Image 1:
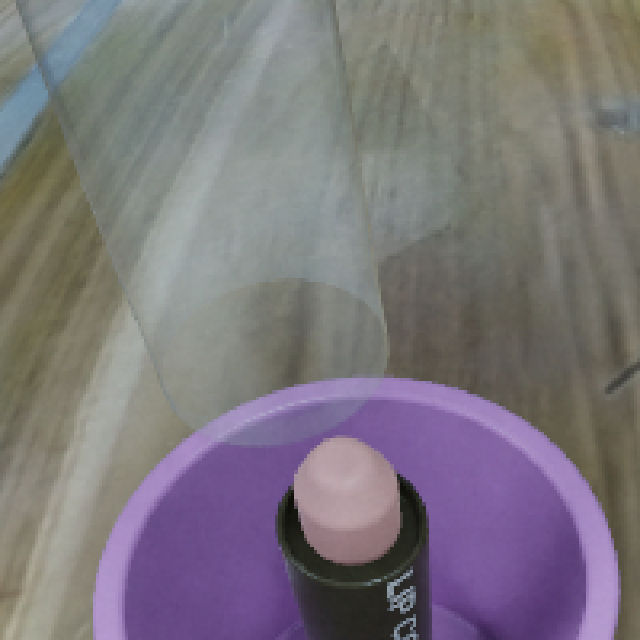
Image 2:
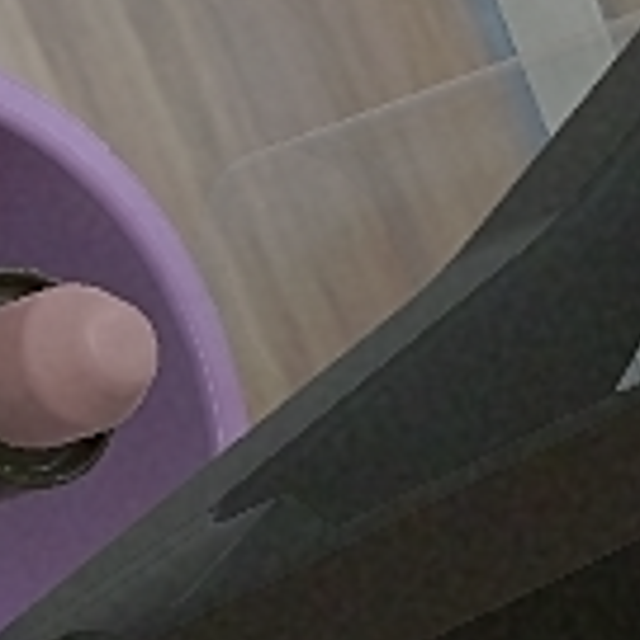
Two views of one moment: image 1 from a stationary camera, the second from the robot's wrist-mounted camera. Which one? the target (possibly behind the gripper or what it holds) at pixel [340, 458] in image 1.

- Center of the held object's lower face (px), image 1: (272, 355)
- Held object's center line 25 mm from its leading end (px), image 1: (198, 89)
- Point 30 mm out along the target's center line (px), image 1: (293, 183)
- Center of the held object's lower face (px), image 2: (309, 290)
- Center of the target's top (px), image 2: (127, 342)
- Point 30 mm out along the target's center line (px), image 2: (459, 238)
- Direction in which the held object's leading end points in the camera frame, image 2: [-0.84, 0.30, 0.45]
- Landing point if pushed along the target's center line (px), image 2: (177, 332)
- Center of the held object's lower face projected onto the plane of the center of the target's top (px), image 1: (294, 451)
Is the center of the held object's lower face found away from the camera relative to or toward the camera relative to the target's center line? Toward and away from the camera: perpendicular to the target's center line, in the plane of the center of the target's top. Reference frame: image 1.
Away
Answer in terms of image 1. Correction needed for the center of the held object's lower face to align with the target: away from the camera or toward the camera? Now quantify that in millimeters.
Toward, 2 mm
